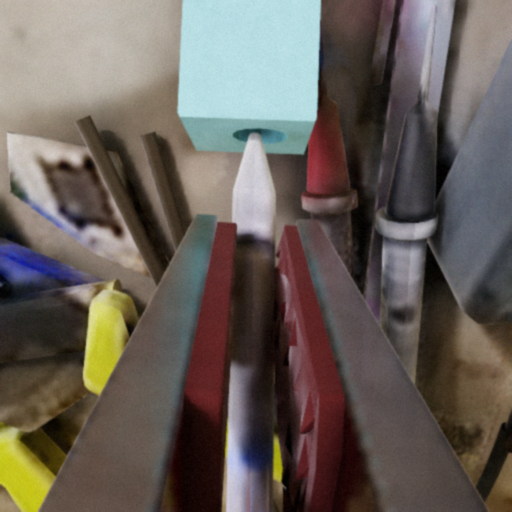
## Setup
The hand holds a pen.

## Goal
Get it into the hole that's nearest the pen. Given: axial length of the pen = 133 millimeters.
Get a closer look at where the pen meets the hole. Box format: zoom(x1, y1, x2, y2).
zoom(110, 90, 370, 350)
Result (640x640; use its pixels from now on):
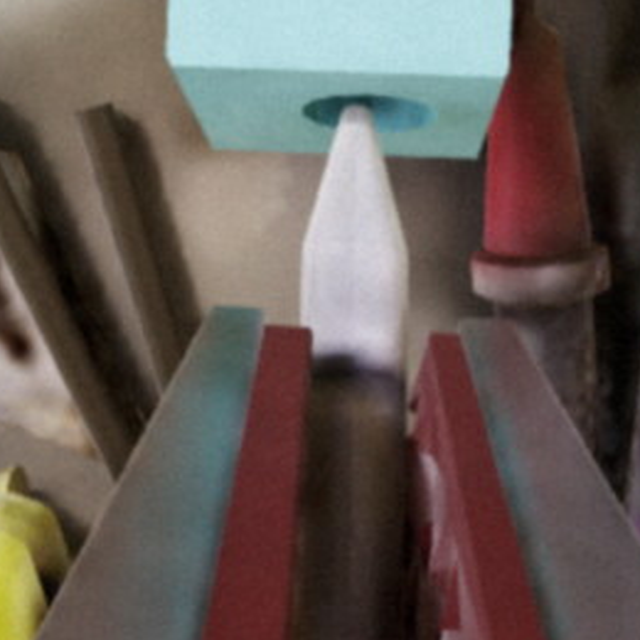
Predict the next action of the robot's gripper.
Tilt the pen's tail end 5° away from the camera, pivoting on its leading end. Move the pen 0.9 mm right and 3.0 mm away from the camera. Then push it straight in.
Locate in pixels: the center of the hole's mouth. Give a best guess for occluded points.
[369, 114]
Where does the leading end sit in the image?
[357, 106]
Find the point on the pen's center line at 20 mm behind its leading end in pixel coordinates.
[352, 391]
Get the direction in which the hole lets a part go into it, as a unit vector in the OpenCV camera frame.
[0.04, -1.00, 0.04]
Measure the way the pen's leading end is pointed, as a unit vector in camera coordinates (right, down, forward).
[0.02, -0.99, 0.13]
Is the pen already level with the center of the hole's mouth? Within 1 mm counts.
Yes
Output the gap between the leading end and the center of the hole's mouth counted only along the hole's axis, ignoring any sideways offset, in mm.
0.4
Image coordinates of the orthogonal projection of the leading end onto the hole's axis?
[369, 119]
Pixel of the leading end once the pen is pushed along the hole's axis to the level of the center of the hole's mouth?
[357, 101]
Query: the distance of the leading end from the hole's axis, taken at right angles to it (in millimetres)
3.1
